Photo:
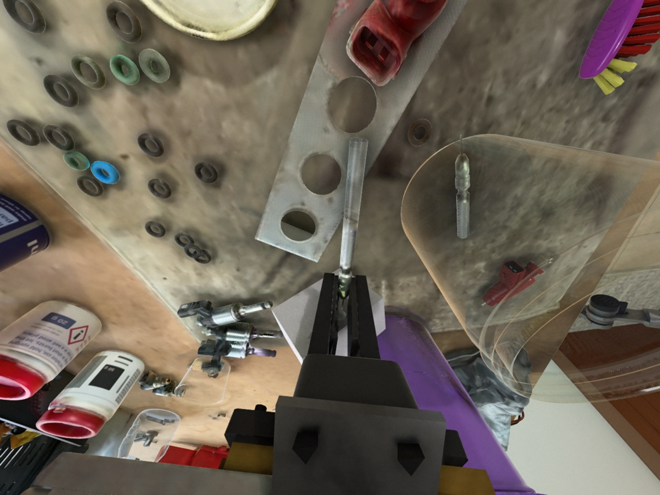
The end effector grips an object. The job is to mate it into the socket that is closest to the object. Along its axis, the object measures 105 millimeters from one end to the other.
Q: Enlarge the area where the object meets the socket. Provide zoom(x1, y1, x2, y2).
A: zoom(290, 250, 390, 350)
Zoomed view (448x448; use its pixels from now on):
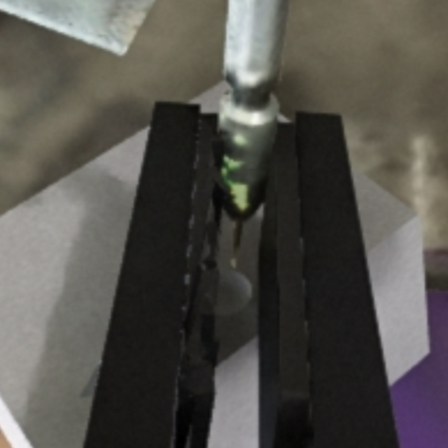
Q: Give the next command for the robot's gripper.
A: Swing the object's rear end 12 degrees to the left and 2 degrees away from the viewer, pivoting on its leading end. Move the object 2.1 mm to the left and 1.7 mm toward the viewer. Then slide it straight in.
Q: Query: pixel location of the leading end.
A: (233, 267)
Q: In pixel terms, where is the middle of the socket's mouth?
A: (225, 292)
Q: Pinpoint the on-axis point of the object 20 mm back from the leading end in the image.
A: (243, 173)
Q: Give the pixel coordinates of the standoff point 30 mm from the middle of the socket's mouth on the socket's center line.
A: (191, 149)
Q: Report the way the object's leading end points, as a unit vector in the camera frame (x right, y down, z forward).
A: [-0.04, 0.83, 0.56]
